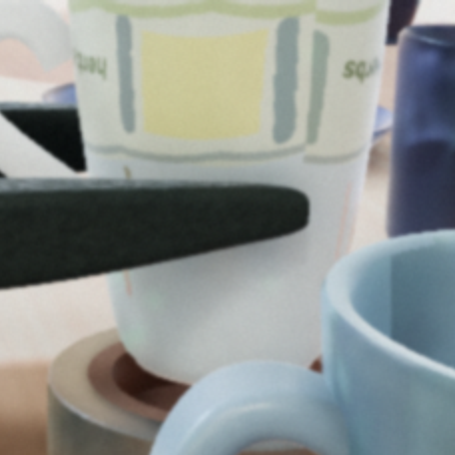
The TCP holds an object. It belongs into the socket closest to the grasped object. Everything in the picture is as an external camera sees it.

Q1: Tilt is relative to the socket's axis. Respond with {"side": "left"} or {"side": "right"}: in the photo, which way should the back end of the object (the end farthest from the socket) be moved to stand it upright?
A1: {"side": "right"}
